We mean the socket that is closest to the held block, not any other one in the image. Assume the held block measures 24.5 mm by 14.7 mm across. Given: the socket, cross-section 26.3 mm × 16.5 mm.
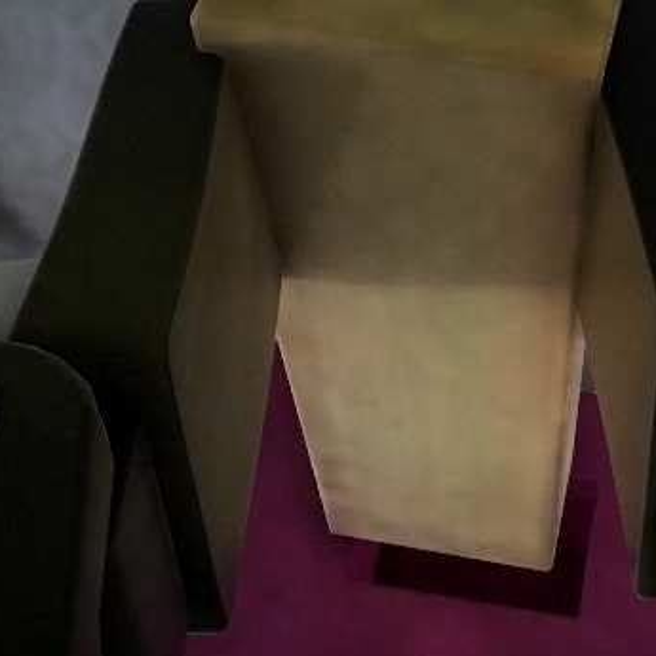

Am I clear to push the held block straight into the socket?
No. Shift the held block 2.3 mm to the right and 3.1 mm toward the viewer. Then guide it straight in.
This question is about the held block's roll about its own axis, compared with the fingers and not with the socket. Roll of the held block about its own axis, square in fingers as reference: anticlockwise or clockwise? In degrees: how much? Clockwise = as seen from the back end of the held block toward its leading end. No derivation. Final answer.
Clockwise, 15 degrees
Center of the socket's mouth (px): (475, 529)
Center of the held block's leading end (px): (453, 493)
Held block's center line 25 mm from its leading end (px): (445, 378)
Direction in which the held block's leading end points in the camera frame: [-0.03, 0.54, 0.84]
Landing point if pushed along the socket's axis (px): (453, 504)
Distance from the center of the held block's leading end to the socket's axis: 3.9 mm
